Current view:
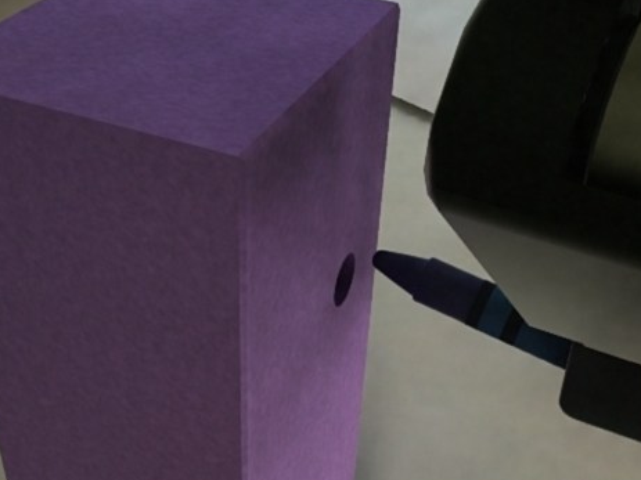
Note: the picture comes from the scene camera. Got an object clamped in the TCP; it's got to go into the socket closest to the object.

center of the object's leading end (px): [373, 256]
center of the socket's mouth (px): [344, 280]
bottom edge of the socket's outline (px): [337, 307]
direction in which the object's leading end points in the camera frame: [-0.89, -0.43, 0.17]
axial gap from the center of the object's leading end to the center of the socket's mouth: 3 mm
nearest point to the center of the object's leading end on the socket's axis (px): [359, 284]
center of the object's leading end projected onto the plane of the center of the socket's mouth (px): [358, 252]
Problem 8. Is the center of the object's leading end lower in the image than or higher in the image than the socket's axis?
higher
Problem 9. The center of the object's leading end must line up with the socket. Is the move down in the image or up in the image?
down
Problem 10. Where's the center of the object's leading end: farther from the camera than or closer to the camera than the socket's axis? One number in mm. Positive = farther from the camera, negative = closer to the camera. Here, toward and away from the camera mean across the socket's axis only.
+4
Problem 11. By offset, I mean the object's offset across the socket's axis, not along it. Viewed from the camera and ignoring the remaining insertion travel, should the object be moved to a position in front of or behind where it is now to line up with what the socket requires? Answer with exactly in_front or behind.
in_front
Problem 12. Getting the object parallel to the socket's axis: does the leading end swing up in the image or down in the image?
down
